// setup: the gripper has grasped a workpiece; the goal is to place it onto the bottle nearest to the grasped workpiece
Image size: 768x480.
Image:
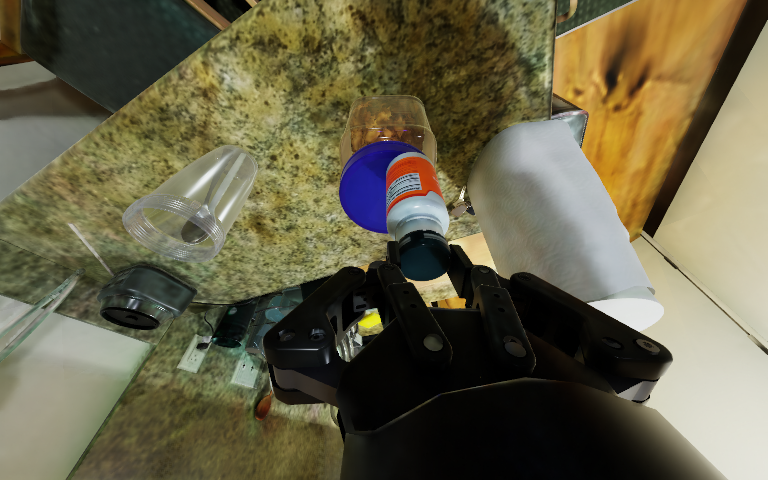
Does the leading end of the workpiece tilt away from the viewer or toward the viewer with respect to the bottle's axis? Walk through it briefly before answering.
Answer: If it were straight, the workpiece would be seen about 49° from end-on
It's seen about 45° from end-on
Its back end leans 49 - 45 = 4° toward the viewer, so its leading end points away from the viewer
Answer: Away
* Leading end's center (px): (421, 250)
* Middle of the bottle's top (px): (421, 247)
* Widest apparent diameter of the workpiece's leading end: 54 px
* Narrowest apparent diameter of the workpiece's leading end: 38 px
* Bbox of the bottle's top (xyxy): [396, 229, 446, 262]
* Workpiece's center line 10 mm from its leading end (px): (423, 260)
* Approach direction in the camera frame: [0.00, -0.72, 0.70]
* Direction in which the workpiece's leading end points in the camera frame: [0.01, -0.66, 0.75]
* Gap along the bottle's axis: 2.7 mm
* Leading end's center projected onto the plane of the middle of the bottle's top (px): (421, 247)
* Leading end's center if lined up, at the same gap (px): (421, 250)
